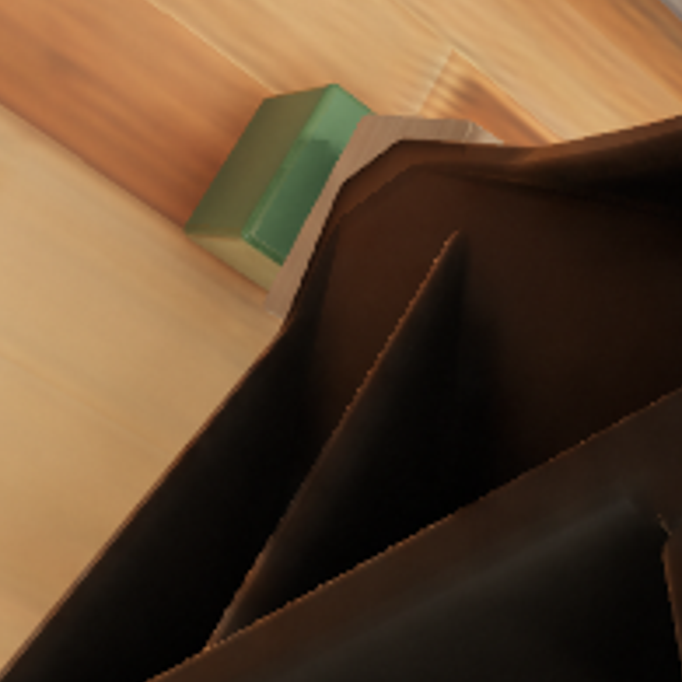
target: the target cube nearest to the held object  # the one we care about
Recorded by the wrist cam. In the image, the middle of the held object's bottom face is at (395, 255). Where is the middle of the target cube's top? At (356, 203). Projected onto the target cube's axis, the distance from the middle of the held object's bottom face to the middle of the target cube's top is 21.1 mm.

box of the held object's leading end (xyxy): [258, 111, 514, 398]
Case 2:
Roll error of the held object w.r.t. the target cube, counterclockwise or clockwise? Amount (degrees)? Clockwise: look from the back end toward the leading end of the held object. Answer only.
4° counterclockwise
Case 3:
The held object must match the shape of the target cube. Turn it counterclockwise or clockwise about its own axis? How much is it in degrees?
4° clockwise
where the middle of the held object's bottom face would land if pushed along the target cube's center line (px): (327, 248)
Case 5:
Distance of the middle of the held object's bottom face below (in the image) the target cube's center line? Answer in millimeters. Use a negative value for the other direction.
7.3
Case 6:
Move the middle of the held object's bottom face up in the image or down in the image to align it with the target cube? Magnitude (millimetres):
7.3 mm up
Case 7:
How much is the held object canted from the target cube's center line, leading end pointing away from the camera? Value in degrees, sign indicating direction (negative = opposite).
3
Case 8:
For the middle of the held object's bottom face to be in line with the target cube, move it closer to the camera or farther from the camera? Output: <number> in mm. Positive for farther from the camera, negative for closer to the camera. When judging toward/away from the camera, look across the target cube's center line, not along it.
4.6
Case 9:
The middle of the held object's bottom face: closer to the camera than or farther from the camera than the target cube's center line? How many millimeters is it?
4.6 mm closer
